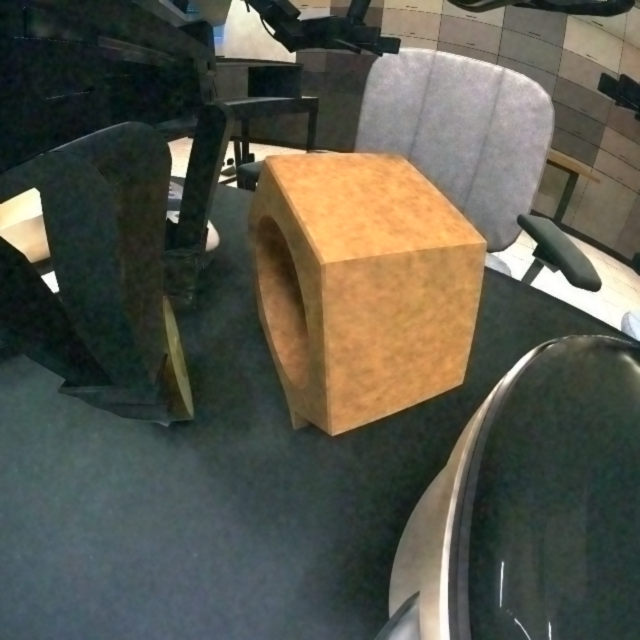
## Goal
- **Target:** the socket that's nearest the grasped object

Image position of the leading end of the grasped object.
(181, 355)
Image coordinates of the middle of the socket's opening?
(277, 302)
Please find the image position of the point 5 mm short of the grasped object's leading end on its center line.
(168, 358)
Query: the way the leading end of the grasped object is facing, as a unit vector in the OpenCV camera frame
[0.92, -0.20, 0.34]
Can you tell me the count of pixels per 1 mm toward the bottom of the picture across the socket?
3.5
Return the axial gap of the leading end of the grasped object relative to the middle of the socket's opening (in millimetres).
33 mm
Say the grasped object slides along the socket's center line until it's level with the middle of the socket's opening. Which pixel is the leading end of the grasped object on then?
(267, 336)
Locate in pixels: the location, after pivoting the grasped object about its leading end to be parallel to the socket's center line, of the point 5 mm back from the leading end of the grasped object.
(168, 358)
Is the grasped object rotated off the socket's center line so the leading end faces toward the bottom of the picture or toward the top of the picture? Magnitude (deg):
Down, 0.5°
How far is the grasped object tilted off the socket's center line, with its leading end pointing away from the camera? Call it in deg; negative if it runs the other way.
+0.9
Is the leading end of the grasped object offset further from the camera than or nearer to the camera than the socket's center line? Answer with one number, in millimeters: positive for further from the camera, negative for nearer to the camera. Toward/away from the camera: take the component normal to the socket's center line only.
+29
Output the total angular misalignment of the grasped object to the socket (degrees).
1.1°
